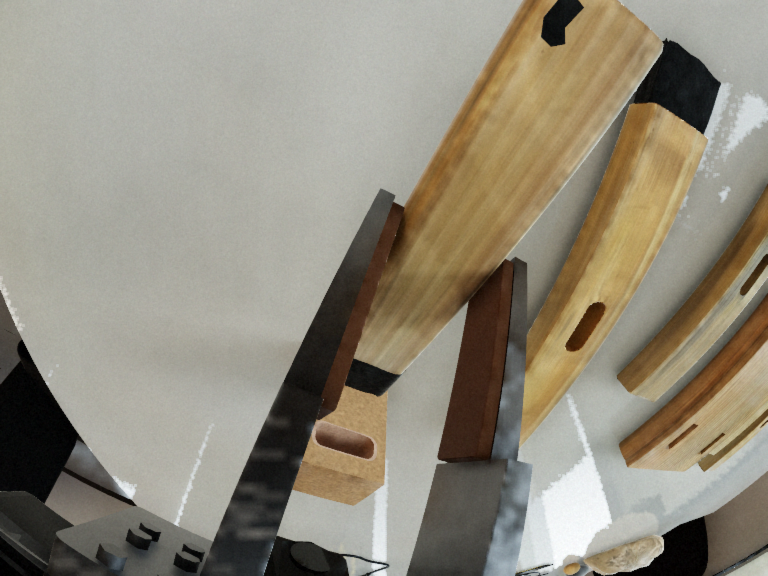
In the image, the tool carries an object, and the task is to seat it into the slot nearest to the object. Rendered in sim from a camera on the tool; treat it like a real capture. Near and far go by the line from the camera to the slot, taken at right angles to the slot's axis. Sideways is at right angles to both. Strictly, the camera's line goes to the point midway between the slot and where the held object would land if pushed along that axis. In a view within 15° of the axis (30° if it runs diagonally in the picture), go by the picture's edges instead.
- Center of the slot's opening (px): (345, 440)
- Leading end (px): (351, 376)
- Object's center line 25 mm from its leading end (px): (377, 341)
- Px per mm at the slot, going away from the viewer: 1.8
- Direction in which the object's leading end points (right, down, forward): [-0.39, 0.63, 0.67]
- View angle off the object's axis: 33.1 degrees
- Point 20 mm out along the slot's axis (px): (365, 419)
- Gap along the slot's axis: 35 mm
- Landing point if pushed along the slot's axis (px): (318, 421)
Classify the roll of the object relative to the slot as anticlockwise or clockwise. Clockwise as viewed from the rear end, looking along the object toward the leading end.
Clockwise
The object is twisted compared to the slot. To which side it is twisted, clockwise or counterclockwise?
Clockwise
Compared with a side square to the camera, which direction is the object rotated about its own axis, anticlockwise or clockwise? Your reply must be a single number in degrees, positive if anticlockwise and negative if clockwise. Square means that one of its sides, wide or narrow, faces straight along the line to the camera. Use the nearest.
+18.1
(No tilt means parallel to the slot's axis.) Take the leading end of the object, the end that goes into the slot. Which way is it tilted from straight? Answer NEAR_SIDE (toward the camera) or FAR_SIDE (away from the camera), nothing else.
FAR_SIDE
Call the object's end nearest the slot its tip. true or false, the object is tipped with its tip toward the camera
false
